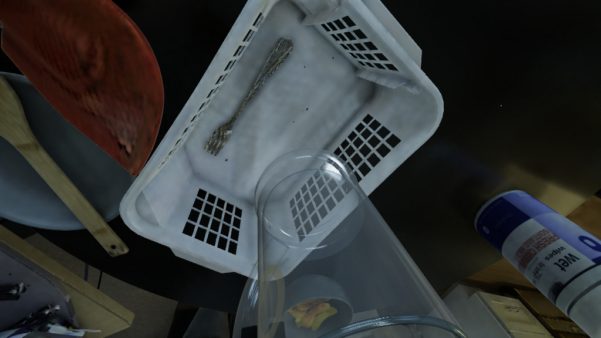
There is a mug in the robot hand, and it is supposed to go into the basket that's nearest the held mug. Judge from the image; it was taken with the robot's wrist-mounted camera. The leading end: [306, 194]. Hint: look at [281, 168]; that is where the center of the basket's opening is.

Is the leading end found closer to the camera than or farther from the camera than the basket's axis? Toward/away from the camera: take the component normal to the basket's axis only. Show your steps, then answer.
Leading end at [306, 194], basket at [281, 168]
Gap along the axis ≈ 18.4 mm
Pushed straight in, it lands at [303, 183]
Its miss has a component of 19.9 px farther from the camera
Scale that way ≈ 0.89 px/mm
Offset = 19.9 / 0.89 = 22.4 mm
Answer: farther
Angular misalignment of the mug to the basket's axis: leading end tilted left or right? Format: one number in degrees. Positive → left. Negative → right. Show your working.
Leading end at [306, 194]
50 mm back along its center line: [317, 229]
If it were straight, that would be at [316, 233]
The difference has a component of 1.4 px right
At about 1.34 px/mm, that's 1.4 / 1.34 = 1.0 mm
Its back end leans asin(1.0 / 50) = 1° that way, so its leading end points left
Answer: 1
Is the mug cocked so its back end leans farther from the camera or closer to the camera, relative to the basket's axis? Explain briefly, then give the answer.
If it were straight, the mug would be seen about 37° from end-on
It's seen about 33° from end-on
Its back end leans 37 - 33 = 4° closer to the camera, so its leading end points farther from the camera
Answer: closer
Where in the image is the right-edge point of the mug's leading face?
[354, 183]
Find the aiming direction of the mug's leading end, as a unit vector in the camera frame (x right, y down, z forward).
[-0.15, -0.43, 0.89]
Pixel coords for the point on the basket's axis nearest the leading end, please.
[283, 178]
